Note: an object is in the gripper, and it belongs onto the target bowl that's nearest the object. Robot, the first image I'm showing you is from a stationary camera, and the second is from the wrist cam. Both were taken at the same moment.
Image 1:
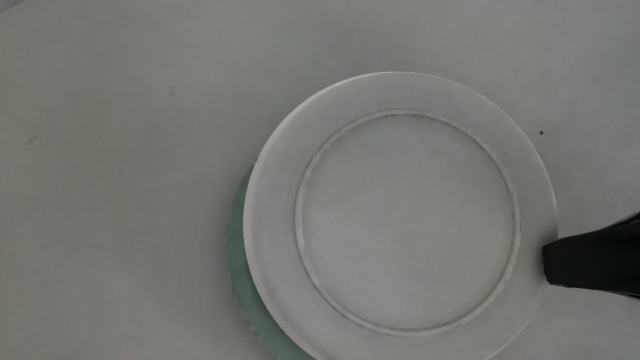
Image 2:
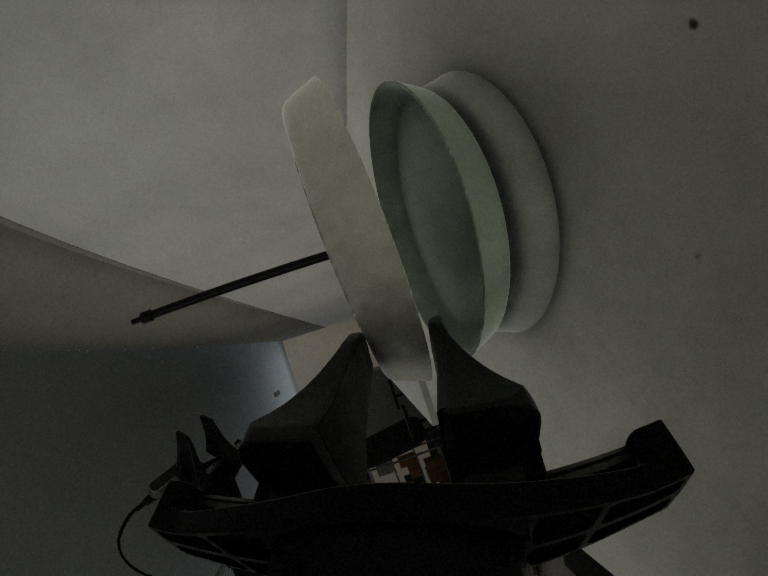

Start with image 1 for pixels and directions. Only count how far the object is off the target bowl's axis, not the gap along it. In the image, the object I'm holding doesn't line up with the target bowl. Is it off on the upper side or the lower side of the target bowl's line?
upper

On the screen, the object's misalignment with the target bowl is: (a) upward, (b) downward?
(a) upward

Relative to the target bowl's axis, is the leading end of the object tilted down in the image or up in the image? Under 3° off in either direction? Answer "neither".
up

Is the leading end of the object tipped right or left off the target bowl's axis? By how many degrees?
right, 1°
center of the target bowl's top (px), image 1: (366, 240)
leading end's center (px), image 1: (399, 220)
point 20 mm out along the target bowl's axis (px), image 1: (371, 237)
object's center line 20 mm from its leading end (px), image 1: (406, 219)
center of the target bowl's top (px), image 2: (412, 223)
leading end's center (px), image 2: (367, 230)
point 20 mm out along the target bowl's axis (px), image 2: (383, 232)
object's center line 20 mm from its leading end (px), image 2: (335, 242)
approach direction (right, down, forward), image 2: [0.95, -0.30, 0.13]
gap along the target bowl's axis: 31 mm
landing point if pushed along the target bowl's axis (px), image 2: (417, 216)
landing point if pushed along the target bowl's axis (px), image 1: (388, 227)

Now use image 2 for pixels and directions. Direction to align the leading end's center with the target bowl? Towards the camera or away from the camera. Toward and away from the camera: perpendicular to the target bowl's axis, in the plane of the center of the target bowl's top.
away

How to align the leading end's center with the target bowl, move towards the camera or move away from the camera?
away
